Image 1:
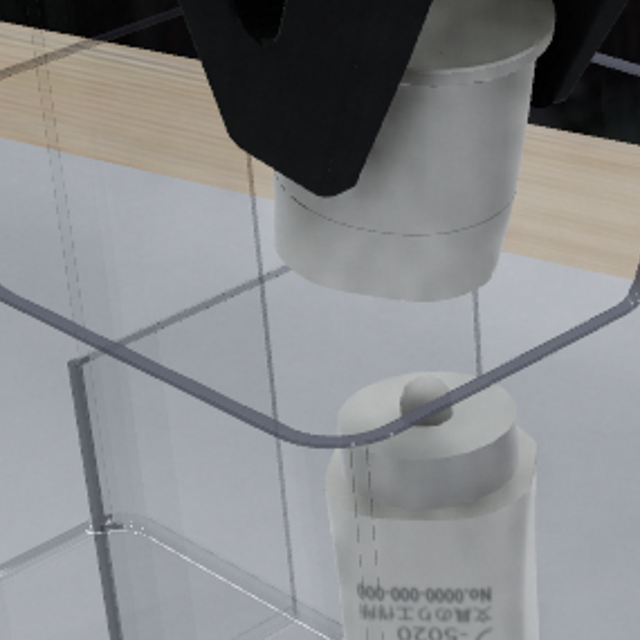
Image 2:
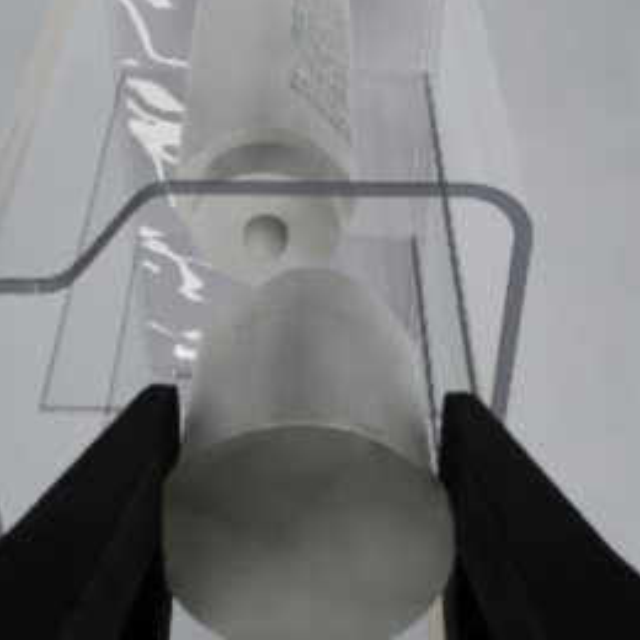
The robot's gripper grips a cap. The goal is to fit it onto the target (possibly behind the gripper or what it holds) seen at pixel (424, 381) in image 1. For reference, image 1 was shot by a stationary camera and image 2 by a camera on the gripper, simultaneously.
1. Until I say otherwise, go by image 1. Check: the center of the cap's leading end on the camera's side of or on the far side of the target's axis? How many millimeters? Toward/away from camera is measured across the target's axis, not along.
5.3 mm to the camera's side

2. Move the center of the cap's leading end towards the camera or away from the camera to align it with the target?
away

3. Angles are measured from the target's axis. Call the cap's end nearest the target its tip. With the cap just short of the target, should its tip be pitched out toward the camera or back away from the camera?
Out toward the camera

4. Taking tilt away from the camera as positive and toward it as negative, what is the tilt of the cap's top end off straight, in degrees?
-8.9°

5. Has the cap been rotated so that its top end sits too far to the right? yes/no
yes

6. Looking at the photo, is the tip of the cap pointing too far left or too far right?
It's pointing too far left.

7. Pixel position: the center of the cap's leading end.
[390, 234]

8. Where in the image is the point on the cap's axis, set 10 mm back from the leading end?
[398, 147]

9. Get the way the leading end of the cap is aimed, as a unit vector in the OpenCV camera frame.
[-0.09, 0.79, 0.61]

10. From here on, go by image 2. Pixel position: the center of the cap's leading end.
[306, 363]

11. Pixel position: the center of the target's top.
[264, 252]

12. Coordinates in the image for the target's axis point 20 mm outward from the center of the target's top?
[257, 379]

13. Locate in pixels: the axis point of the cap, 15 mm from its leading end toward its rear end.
[304, 458]

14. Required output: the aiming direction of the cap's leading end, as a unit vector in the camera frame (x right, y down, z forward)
[0.04, -0.36, 0.93]

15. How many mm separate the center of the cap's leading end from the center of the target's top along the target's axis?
19.6 mm

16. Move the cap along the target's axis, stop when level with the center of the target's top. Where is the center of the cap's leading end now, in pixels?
[307, 239]

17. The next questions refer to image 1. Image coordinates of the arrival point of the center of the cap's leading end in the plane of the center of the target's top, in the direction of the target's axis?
[402, 407]

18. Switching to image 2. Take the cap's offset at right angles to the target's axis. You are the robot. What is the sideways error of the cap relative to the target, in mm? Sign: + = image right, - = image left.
+5.3 mm

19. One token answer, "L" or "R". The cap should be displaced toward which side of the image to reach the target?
L
